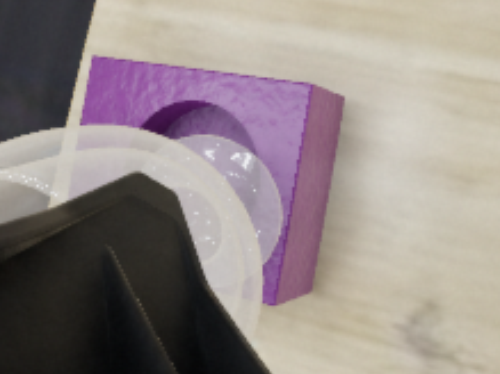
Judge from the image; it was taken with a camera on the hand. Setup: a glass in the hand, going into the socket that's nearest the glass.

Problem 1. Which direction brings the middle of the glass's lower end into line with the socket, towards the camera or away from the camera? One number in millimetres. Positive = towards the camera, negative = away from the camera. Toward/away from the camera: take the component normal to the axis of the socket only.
-12
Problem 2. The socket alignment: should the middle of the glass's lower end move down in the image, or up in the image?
Up
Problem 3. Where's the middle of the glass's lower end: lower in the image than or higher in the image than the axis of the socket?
Lower
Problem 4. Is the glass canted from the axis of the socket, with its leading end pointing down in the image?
No
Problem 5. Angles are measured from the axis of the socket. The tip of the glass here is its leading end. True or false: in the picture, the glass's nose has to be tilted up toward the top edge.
False
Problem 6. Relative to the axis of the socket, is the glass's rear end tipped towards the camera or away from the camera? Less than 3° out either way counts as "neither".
Towards
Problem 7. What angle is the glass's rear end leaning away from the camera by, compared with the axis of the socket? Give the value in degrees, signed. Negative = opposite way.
-7
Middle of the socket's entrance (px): (188, 176)
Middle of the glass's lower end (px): (207, 211)
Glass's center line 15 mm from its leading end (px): (193, 220)
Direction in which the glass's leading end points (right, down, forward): [0.30, -0.05, 0.95]
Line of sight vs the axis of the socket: 28°
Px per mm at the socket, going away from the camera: 2.3
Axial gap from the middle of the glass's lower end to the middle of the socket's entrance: 9 mm
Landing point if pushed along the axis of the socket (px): (217, 210)
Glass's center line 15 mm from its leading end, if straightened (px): (188, 211)
